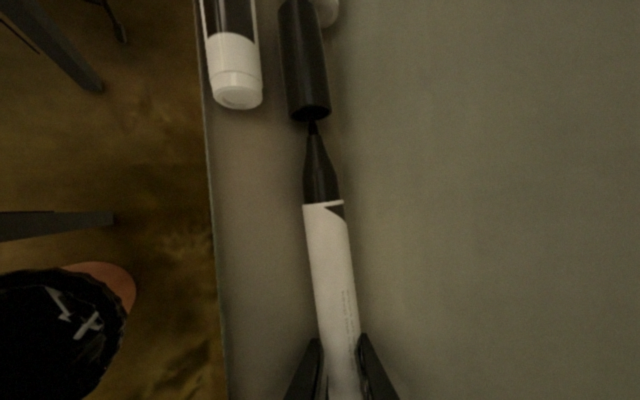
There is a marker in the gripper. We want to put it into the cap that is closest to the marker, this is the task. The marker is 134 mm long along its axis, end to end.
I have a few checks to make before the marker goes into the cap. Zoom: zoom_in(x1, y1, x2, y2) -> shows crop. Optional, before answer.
zoom_in(260, 80, 360, 180)
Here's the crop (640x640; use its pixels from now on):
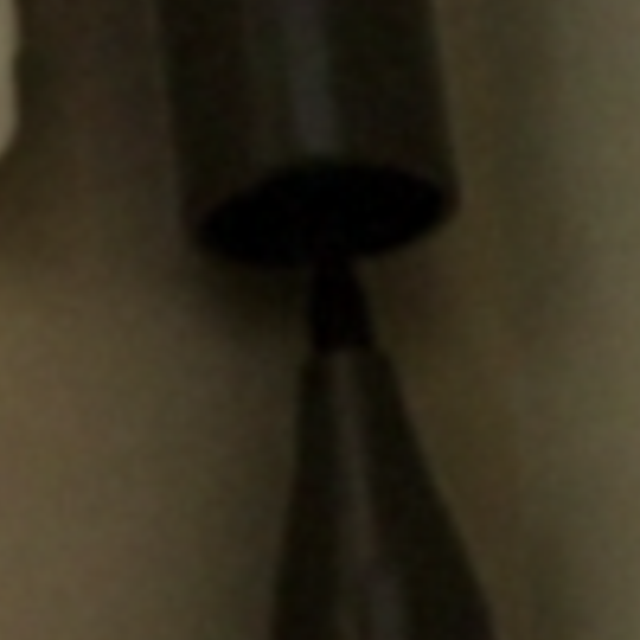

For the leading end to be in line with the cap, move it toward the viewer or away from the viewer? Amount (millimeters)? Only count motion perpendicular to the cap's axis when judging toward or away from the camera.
toward, 3 mm

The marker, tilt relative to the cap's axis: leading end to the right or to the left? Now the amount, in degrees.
0°

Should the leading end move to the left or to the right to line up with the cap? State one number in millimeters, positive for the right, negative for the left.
0
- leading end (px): (329, 249)
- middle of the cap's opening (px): (322, 221)
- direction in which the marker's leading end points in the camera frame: [-0.13, -0.99, -0.02]
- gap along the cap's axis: 1 mm
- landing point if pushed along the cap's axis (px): (328, 237)
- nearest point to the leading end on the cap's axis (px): (324, 233)
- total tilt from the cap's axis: 1°
